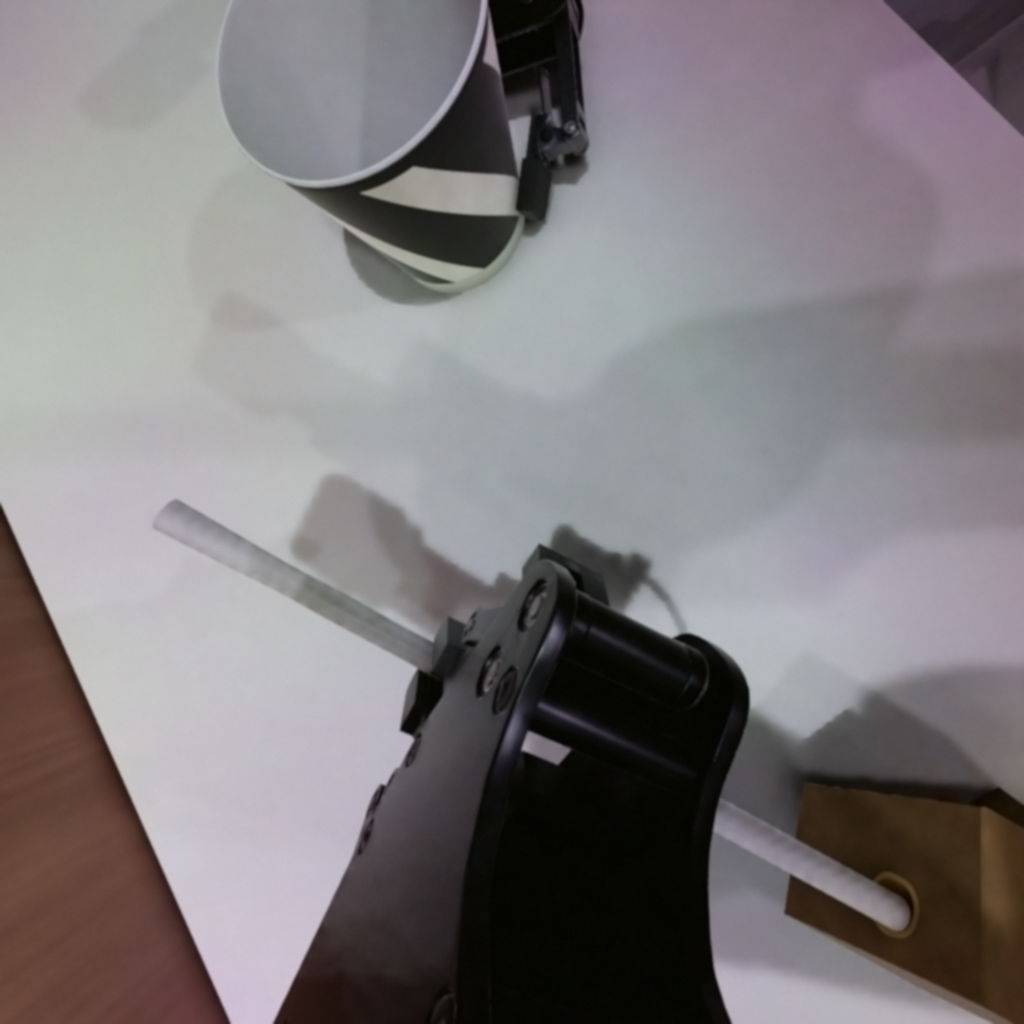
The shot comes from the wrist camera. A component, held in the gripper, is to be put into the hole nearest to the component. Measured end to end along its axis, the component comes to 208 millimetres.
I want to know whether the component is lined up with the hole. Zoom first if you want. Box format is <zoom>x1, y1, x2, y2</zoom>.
<zoom>830, 840, 970, 980</zoom>
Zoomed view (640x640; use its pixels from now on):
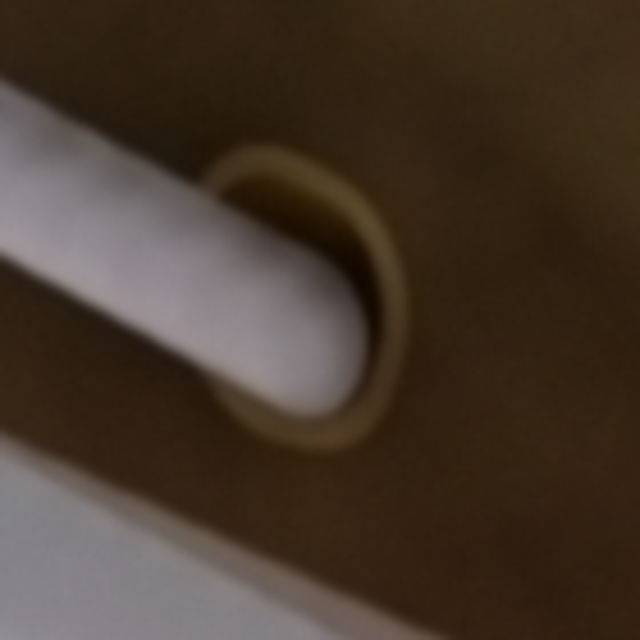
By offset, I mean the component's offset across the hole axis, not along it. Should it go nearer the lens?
No
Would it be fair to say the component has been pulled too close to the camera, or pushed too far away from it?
pulled
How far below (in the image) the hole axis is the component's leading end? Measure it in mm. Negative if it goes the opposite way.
1
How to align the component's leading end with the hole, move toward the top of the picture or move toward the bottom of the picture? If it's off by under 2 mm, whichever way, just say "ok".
ok
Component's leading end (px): (302, 332)
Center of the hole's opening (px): (286, 291)
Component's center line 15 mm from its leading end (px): (64, 203)
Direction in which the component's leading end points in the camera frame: [0.88, 0.48, 0.01]
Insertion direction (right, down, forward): [0.87, 0.48, 0.02]
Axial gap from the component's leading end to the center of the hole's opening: 0 mm
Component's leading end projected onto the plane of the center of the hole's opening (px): (309, 336)
